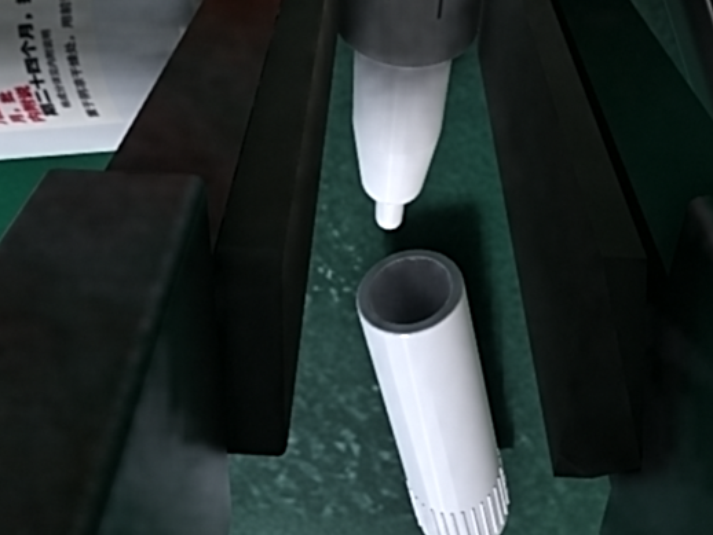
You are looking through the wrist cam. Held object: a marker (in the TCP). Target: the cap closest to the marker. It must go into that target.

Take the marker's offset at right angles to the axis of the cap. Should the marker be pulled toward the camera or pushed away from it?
pushed
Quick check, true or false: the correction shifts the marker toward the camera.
False
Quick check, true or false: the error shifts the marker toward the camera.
True
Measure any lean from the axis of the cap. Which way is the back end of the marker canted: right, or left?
It's canted right.
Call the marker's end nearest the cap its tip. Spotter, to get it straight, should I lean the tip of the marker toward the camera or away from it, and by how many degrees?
Toward the camera, 15°
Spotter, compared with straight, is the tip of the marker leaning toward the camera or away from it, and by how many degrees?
Away from the camera, 15°
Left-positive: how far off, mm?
0.6 mm
